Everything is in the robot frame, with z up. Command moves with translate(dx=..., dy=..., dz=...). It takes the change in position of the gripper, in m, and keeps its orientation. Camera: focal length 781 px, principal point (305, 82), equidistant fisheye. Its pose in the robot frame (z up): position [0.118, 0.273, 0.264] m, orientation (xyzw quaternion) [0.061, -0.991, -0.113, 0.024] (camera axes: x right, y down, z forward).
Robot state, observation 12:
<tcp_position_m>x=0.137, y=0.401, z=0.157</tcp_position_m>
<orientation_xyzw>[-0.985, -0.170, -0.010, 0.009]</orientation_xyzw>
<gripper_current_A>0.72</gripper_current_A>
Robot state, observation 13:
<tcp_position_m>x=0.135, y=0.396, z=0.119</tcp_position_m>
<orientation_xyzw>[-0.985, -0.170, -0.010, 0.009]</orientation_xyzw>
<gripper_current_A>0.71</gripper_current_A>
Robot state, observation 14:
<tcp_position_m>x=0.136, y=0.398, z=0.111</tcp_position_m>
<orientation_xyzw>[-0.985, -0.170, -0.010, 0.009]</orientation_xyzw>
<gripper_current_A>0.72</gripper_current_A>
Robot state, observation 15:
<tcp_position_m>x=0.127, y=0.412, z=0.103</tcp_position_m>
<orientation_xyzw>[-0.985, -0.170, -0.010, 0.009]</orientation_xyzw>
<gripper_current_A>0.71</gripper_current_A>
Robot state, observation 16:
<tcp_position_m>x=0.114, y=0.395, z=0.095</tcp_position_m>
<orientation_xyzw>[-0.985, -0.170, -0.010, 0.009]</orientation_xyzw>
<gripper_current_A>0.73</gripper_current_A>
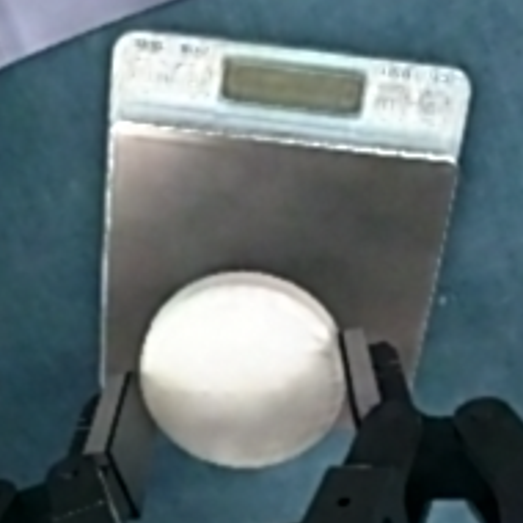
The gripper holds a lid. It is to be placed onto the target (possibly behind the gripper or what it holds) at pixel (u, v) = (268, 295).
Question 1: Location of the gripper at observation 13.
x=0.135, y=0.396, z=0.119
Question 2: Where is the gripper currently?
x=0.114, y=0.395, z=0.095
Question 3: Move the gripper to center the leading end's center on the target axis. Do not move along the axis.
translate(dx=-0.006, dy=-0.007, dz=0.000)
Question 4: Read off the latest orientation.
[-0.985, -0.170, -0.010, 0.009]
